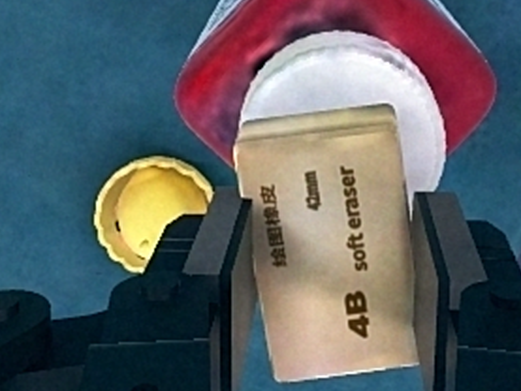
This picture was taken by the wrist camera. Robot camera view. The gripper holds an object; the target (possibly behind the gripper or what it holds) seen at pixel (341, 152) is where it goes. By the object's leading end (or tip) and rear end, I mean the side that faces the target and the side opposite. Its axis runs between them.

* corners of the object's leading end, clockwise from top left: [238, 121], [393, 100], [424, 328], [278, 346]
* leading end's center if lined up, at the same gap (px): [344, 176]
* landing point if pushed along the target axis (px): [332, 200]

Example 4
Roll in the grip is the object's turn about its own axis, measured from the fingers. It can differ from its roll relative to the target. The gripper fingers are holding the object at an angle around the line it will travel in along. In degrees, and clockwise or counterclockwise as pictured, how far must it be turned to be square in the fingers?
9 degrees, clockwise

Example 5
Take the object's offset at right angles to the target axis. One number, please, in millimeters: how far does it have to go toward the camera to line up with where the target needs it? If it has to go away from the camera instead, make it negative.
+9.4 mm

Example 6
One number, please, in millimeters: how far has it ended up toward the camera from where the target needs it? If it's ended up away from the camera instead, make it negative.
-9.4 mm
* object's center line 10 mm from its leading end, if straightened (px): [335, 252]
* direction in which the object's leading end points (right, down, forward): [0.02, -0.24, 0.97]
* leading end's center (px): [334, 228]
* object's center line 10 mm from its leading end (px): [333, 252]
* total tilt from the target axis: 2 deg
